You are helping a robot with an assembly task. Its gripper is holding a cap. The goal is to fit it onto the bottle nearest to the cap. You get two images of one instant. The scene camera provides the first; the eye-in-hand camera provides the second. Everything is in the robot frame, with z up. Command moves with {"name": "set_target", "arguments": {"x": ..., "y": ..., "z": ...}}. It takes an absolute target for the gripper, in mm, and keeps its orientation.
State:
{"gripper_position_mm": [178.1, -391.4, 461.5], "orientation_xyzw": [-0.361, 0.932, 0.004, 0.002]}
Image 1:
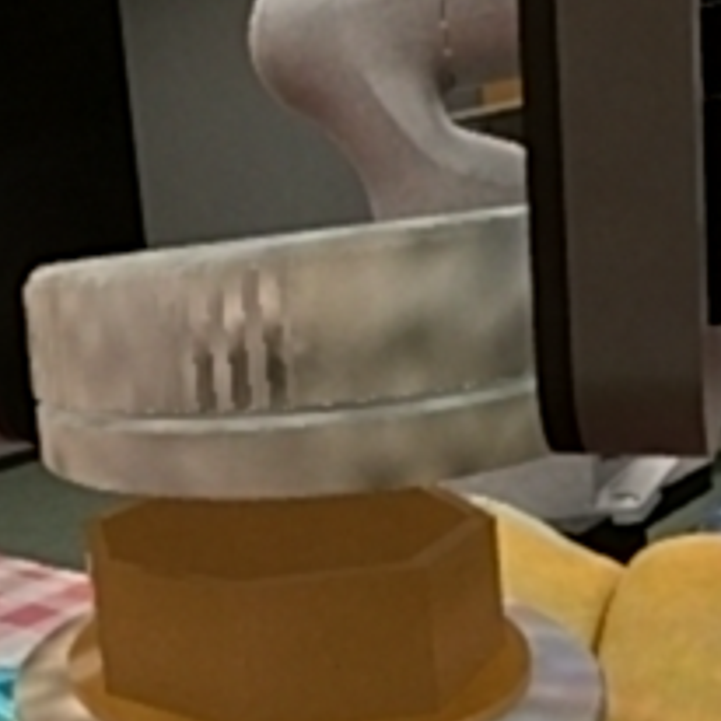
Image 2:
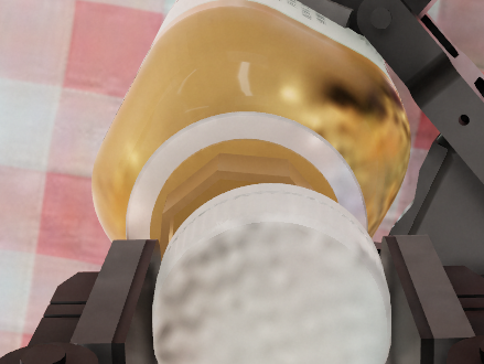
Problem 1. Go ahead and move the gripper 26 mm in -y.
{"name": "set_target", "arguments": {"x": 178.1, "y": -417.4, "z": 461.5}}

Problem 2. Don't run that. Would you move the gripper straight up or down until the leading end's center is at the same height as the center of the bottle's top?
{"name": "set_target", "arguments": {"x": 178.1, "y": -391.4, "z": 454.3}}

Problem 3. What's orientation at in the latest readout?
[-0.361, 0.932, 0.004, 0.002]
